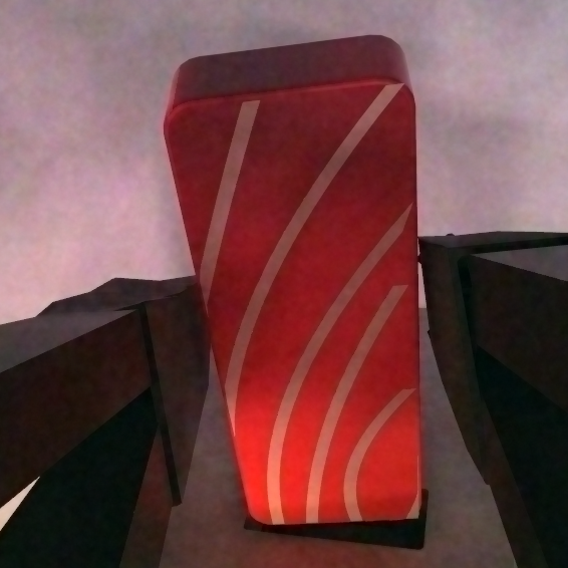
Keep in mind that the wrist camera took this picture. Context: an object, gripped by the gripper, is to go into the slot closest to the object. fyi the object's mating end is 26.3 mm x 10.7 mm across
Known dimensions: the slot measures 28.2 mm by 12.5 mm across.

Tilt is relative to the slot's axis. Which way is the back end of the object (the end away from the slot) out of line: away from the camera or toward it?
Toward it

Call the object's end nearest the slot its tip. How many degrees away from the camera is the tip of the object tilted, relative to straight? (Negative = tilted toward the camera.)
6°

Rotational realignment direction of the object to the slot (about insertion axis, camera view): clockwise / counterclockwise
clockwise

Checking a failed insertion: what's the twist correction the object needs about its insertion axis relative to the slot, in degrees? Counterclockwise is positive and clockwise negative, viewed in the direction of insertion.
-10°
